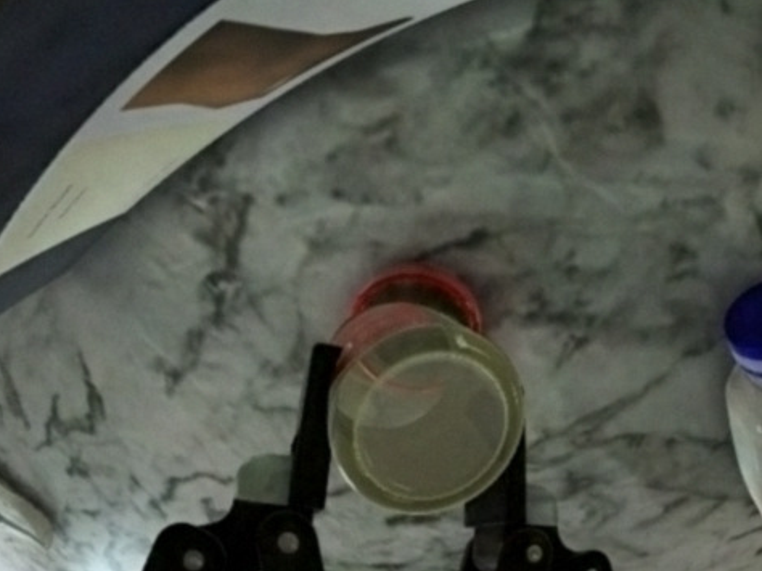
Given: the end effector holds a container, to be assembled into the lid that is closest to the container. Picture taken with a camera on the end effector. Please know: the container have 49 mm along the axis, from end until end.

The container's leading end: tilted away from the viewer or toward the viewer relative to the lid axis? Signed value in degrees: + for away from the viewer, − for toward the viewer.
18

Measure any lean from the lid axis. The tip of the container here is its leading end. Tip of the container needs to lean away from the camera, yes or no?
No

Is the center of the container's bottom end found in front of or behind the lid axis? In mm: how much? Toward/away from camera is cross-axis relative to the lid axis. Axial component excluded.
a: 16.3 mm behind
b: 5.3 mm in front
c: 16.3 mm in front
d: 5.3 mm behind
d

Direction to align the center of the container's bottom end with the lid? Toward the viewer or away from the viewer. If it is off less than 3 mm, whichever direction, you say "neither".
Toward

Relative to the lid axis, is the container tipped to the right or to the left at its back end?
Right

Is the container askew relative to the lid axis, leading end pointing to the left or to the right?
Left
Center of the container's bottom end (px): (389,367)
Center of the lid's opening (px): (412,337)
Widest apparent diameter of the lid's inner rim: 121 px
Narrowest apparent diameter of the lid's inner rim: 108 px
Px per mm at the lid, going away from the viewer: 2.7
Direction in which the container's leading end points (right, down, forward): [-0.27, -0.33, 0.90]
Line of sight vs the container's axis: 20 degrees
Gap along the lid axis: 14.0 mm
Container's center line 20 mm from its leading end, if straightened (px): (377,404)
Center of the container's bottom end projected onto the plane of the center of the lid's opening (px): (396,347)
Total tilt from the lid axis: 24 degrees
